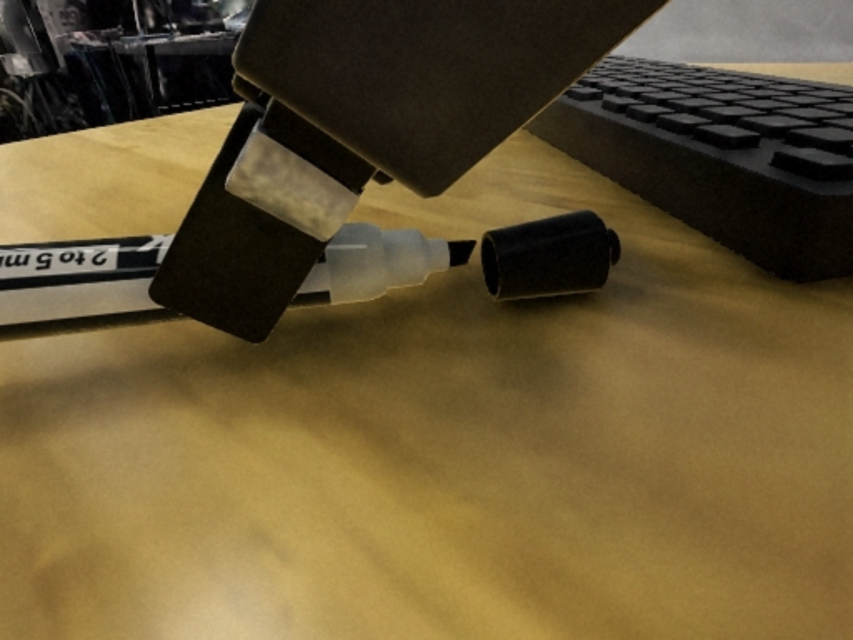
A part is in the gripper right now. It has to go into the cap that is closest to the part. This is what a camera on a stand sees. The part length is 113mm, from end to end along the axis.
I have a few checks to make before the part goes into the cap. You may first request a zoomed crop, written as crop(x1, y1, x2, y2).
crop(310, 150, 540, 380)
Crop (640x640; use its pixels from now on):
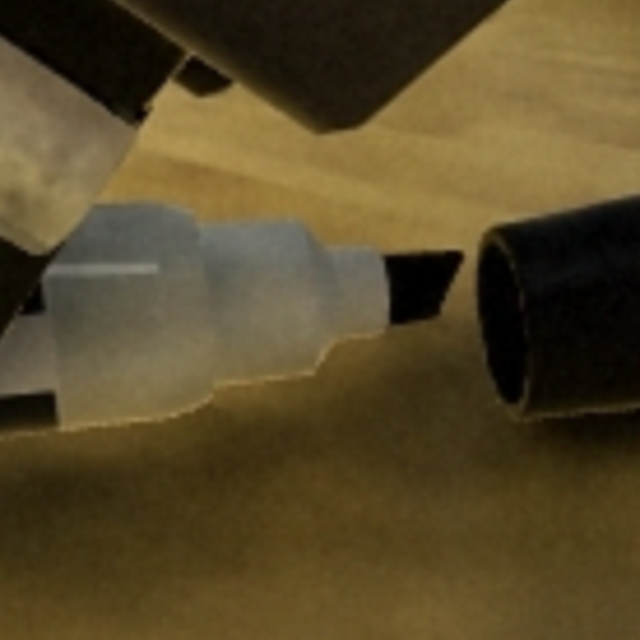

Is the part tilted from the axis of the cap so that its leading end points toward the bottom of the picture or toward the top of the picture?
down

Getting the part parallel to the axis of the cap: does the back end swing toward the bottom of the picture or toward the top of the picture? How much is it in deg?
4° down

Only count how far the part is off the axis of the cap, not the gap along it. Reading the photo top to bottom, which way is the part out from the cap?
Toward the top
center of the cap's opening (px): (502, 324)
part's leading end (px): (462, 271)
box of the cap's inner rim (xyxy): [479, 242, 527, 405]
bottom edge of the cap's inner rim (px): (513, 406)
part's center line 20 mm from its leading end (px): (208, 294)
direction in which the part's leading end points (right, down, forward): [0.98, -0.11, 0.17]
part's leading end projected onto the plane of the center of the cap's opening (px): (497, 266)
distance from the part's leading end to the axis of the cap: 4.7 mm
